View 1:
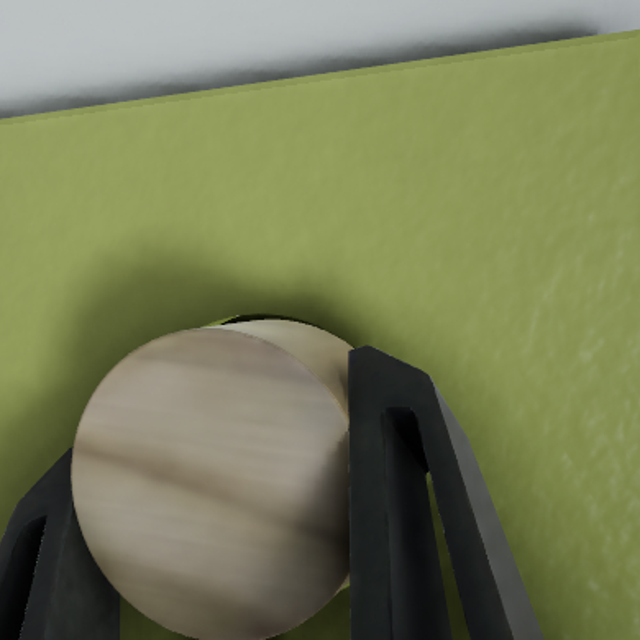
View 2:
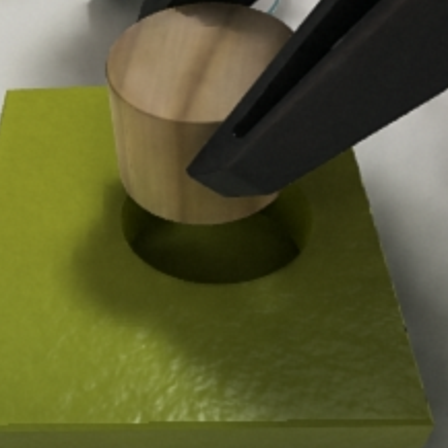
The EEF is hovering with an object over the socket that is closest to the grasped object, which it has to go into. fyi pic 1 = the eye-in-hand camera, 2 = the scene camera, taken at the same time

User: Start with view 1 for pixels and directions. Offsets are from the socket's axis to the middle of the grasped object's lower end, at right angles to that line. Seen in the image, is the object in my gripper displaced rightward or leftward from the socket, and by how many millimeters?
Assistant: Rightward, 3.6 mm
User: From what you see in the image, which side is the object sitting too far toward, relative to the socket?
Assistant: The right
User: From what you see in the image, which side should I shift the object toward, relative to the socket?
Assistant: The left
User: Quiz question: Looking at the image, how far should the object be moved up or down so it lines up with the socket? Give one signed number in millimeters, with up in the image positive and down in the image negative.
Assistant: -2.5 mm
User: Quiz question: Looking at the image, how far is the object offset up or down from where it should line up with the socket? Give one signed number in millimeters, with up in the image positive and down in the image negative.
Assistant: +2.5 mm
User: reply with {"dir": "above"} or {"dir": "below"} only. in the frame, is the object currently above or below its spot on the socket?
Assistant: {"dir": "above"}
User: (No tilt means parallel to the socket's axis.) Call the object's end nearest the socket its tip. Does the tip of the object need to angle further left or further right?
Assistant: Further left
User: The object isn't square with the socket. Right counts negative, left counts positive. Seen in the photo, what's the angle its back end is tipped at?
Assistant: 5°
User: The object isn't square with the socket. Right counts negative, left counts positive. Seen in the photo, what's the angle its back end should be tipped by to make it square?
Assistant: -5°
